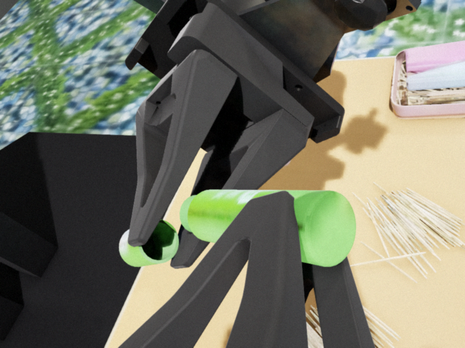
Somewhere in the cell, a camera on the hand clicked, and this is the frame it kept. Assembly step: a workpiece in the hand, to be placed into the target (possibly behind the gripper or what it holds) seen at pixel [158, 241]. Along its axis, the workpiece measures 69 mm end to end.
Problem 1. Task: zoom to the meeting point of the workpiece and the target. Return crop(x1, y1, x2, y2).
crop(120, 160, 270, 310)
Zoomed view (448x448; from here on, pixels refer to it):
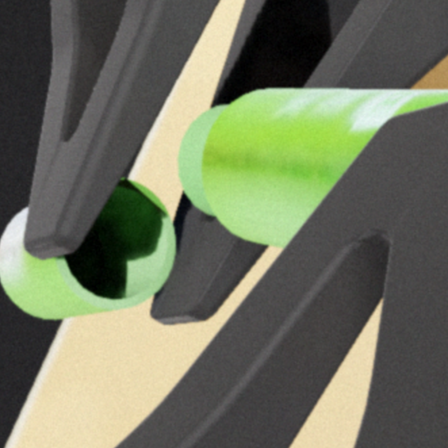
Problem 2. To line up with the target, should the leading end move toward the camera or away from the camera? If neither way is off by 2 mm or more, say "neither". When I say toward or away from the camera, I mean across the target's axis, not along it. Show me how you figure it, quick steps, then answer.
Leading end at (228, 160), target at (116, 242)
Gap along the axis ≈ 25.6 mm
Pushed straight in, it lands at (143, 189)
Its miss has a component of 41.0 px away from the camera
Scale that way ≈ 6.35 px/mm
Offset = 41.0 / 6.35 = 6.5 mm
=> Toward
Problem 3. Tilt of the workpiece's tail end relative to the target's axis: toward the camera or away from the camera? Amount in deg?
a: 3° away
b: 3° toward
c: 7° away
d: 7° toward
b
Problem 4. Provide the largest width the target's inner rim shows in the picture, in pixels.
114 px
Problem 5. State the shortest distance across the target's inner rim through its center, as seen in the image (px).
104 px
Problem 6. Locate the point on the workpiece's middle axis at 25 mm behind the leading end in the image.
(337, 172)
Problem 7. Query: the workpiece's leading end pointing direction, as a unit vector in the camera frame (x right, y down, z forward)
[-0.57, 0.03, 0.82]
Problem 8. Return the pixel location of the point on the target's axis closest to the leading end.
(199, 219)
